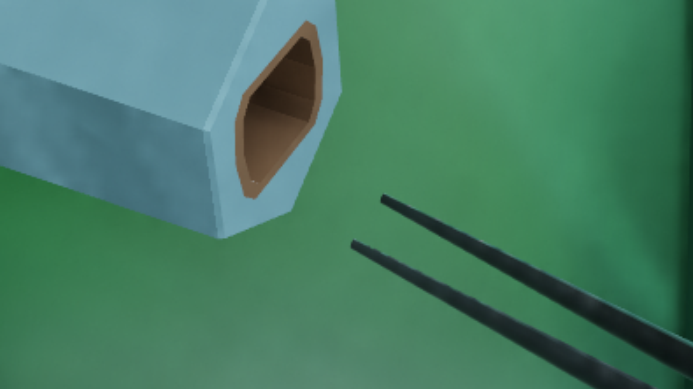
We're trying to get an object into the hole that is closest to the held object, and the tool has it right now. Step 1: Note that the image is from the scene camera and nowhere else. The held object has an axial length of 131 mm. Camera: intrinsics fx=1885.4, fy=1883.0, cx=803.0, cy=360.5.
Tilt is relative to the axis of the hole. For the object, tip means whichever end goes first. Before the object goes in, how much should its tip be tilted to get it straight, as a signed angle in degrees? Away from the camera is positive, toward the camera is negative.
+11°
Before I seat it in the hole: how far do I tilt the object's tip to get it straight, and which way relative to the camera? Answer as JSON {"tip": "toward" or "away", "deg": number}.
{"tip": "away", "deg": 11}
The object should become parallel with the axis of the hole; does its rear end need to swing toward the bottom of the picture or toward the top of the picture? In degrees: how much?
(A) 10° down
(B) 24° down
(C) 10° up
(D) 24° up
C
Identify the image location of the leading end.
[367, 220]
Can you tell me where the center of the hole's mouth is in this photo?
[280, 110]
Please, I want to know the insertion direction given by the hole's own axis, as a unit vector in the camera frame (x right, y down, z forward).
[-0.94, -0.31, 0.11]
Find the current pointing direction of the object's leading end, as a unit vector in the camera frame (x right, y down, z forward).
[-0.88, -0.47, -0.08]
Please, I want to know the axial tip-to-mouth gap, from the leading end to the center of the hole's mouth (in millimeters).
10.7 mm
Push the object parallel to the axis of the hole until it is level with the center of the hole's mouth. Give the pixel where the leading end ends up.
[267, 187]
